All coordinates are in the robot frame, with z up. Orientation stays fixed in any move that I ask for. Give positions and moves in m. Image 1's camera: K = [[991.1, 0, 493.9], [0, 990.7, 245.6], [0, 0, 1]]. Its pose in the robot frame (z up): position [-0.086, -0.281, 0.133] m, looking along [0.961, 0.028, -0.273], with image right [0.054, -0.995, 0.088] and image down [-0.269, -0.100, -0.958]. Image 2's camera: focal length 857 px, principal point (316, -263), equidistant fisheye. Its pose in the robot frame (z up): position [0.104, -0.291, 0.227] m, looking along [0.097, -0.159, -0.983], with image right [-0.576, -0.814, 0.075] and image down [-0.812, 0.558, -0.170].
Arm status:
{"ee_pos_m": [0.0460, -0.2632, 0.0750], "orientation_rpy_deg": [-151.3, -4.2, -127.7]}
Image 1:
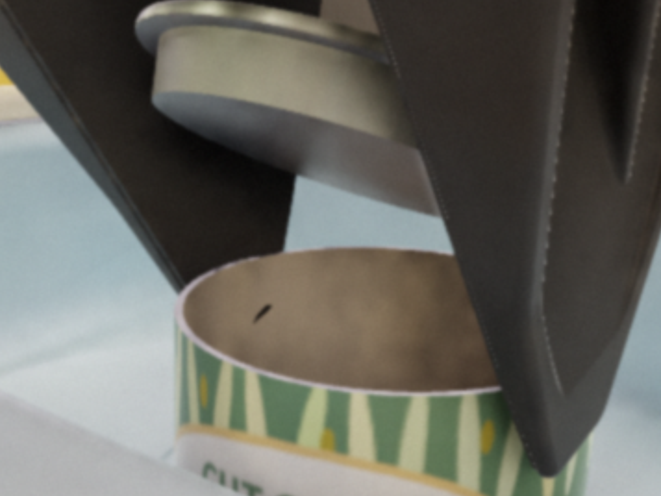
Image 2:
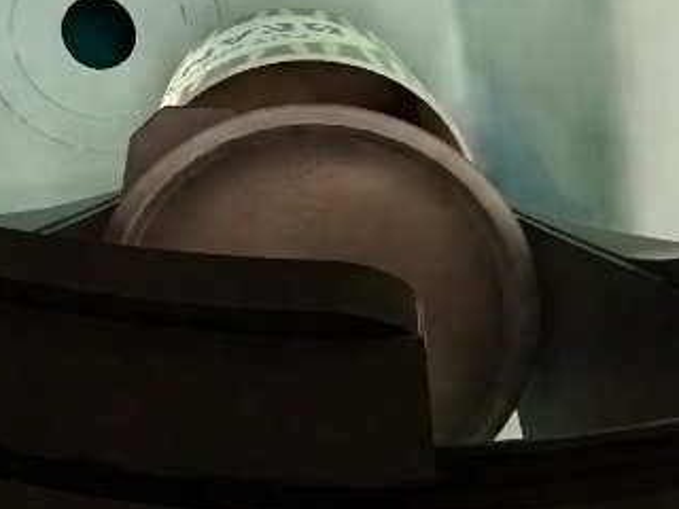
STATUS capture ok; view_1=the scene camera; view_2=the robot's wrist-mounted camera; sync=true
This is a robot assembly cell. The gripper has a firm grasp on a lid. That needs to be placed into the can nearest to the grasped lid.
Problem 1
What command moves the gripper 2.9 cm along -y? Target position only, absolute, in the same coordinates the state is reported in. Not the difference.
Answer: [0.0460, -0.2922, 0.0750]
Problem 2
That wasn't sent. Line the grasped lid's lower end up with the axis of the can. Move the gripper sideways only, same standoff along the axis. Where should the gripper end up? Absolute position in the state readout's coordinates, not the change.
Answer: [0.0520, -0.2677, 0.0750]
